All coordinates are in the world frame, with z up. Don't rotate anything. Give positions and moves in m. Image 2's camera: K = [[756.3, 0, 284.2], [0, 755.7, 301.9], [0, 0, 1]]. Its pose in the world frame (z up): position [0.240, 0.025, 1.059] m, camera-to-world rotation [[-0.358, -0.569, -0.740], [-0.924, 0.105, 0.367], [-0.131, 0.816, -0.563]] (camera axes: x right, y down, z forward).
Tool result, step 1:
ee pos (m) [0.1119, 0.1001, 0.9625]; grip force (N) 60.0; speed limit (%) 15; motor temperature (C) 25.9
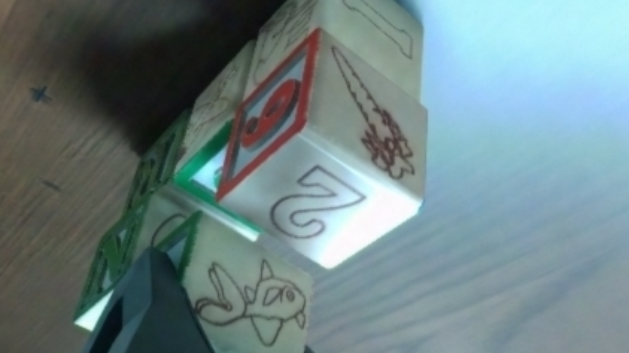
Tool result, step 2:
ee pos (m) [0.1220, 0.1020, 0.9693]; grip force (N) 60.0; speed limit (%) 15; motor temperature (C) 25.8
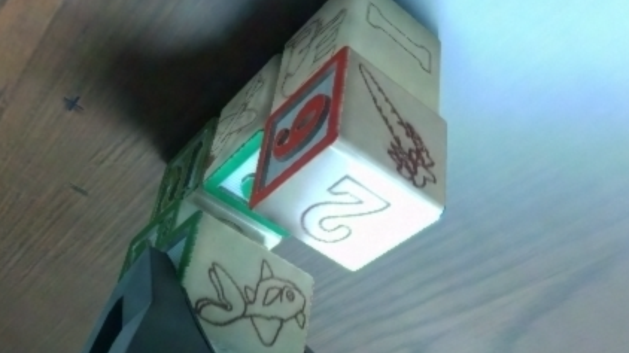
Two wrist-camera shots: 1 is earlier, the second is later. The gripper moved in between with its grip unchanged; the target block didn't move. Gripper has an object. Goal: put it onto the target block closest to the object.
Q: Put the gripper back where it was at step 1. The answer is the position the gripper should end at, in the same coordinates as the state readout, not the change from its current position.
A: [0.1119, 0.1001, 0.9625]
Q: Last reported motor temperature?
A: 25.8 C
